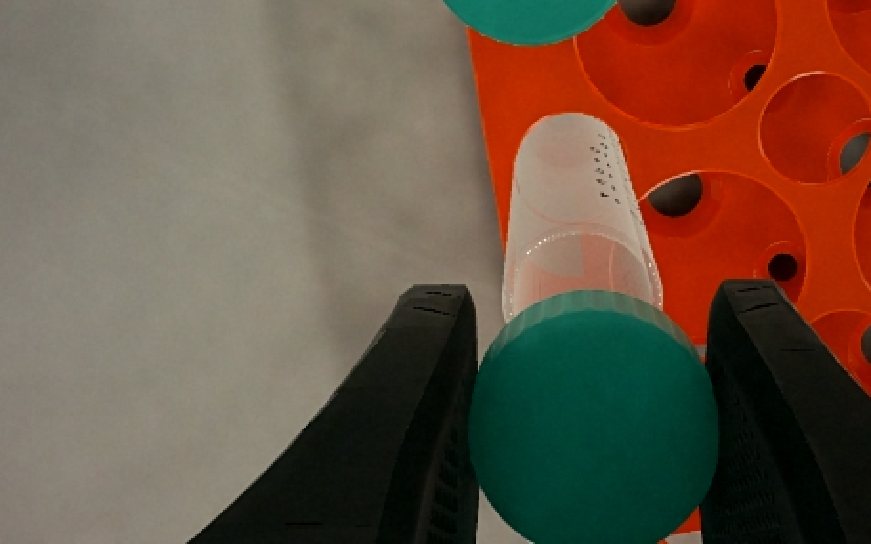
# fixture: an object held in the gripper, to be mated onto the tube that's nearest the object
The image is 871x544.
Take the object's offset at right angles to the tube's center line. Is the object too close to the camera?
No.

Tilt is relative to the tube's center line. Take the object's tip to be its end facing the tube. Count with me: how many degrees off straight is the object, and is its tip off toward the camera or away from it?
9 degrees, away from the camera.

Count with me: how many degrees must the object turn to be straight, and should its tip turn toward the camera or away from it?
9 degrees, toward the camera.

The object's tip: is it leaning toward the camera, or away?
away
